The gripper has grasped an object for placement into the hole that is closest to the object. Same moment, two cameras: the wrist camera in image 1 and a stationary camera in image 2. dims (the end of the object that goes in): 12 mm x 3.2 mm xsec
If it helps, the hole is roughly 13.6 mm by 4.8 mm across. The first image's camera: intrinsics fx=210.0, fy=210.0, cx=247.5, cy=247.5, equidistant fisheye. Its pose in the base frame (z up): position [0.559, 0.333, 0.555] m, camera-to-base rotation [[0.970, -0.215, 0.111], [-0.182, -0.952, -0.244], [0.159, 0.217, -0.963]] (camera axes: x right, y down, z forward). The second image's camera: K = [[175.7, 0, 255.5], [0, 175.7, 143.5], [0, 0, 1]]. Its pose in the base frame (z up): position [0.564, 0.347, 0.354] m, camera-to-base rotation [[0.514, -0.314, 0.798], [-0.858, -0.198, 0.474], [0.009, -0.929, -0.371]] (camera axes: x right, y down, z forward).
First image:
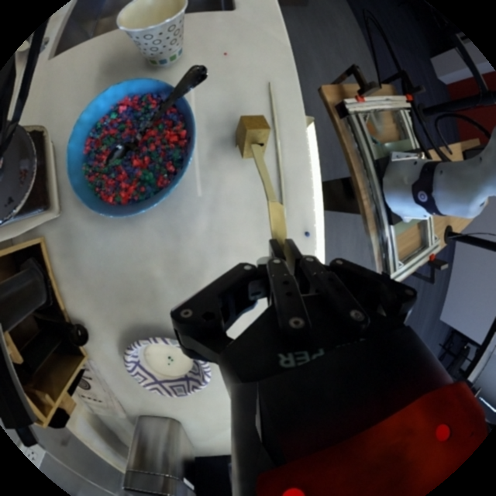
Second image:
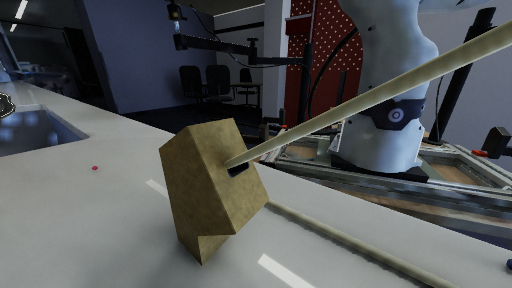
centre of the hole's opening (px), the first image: [258, 145]
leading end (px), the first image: [254, 144]
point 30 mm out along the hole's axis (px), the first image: [265, 162]
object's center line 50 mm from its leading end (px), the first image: [262, 175]
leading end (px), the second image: [232, 163]
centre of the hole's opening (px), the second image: [239, 167]
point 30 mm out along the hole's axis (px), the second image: [293, 146]
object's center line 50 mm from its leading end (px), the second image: [345, 110]
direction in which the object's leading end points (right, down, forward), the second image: [-0.65, 0.34, 0.68]
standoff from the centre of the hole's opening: 2 mm
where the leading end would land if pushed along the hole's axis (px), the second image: [229, 164]
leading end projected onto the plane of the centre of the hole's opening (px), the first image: [254, 143]
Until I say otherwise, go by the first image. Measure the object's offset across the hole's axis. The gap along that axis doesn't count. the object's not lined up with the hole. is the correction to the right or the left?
to the right
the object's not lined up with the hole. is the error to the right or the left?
to the left
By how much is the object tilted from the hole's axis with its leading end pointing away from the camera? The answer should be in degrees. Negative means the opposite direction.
5
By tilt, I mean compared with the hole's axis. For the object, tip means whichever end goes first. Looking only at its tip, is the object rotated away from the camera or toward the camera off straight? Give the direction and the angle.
Away from the camera, 5°
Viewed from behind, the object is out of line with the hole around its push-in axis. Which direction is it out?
Clockwise
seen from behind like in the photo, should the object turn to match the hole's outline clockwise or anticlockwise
anticlockwise
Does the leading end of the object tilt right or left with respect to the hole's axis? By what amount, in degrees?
right, 5 degrees
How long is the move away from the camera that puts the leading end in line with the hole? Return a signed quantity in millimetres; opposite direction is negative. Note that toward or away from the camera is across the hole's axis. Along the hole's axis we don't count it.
5
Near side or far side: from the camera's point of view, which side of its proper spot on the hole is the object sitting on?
Near side
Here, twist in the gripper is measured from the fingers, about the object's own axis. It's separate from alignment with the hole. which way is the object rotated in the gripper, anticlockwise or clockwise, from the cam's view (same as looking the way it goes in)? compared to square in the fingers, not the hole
clockwise
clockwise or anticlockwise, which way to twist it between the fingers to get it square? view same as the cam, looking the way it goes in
anticlockwise
